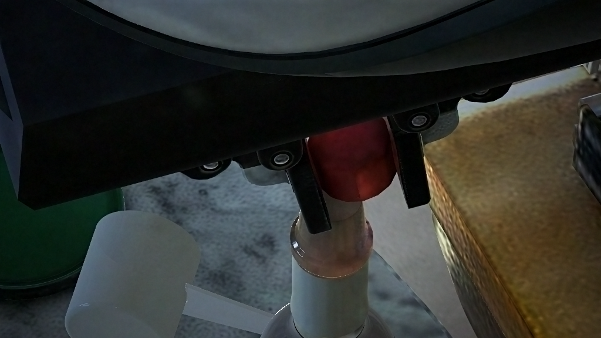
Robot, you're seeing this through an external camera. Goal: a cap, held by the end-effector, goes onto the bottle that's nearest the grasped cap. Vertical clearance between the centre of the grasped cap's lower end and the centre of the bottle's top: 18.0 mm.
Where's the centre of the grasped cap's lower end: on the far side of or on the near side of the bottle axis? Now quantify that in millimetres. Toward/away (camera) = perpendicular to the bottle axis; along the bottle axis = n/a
3 mm to the near side
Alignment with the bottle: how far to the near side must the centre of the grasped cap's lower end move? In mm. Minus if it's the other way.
-3
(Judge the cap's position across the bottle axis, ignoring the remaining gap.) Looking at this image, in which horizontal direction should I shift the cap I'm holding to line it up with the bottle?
To the left.
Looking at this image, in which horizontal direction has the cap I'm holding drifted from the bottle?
To the right.
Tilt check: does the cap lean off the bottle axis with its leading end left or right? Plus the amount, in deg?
11° right
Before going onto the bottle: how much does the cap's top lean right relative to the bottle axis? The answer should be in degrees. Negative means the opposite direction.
-11
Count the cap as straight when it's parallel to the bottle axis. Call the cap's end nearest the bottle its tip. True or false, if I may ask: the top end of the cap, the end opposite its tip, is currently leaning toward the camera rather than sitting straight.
True
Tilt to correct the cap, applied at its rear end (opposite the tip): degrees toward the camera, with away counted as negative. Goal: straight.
-4°
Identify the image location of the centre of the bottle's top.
(332, 198)
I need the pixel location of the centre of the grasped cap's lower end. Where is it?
(356, 167)
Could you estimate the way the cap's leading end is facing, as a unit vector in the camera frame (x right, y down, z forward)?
[0.18, 0.59, 0.79]
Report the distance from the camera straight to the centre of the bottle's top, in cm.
46.4 cm
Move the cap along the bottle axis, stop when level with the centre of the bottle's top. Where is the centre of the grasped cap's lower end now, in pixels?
(354, 206)
